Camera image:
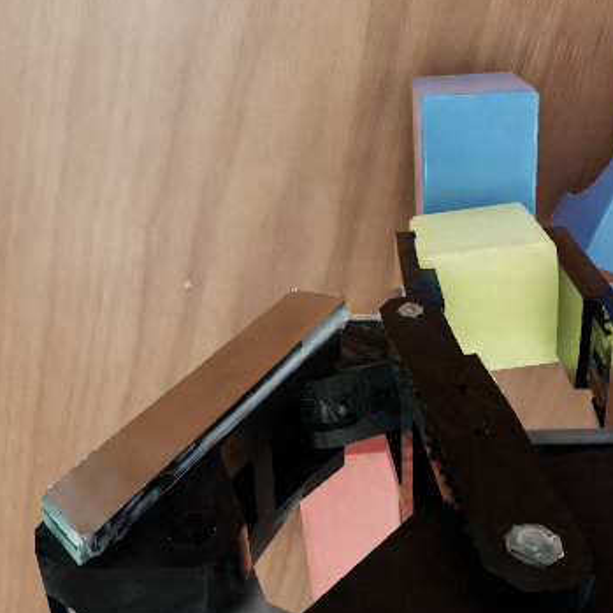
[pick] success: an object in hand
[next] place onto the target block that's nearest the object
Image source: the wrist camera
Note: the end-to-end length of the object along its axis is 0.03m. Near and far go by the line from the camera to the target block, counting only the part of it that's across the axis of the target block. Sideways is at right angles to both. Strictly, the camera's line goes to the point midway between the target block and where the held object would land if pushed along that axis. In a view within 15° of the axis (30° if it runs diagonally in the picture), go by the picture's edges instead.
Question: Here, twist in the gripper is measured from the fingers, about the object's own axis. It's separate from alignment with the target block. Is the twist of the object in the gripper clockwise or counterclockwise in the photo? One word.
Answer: counterclockwise
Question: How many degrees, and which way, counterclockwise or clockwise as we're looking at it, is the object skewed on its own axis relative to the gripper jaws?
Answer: 6.8 degrees counterclockwise
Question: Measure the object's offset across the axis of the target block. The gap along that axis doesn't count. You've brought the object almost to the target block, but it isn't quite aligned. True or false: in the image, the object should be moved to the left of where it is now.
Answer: False
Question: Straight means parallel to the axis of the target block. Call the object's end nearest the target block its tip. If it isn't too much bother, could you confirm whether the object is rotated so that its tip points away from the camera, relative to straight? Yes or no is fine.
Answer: Yes
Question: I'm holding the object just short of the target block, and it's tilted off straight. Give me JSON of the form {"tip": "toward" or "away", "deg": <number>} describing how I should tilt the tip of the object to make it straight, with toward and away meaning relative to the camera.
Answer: {"tip": "toward", "deg": 2.9}
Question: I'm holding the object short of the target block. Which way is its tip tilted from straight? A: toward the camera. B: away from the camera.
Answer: B
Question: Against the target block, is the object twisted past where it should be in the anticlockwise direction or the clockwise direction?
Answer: anticlockwise
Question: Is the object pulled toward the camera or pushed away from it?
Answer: pushed
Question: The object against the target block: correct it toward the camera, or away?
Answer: toward the camera
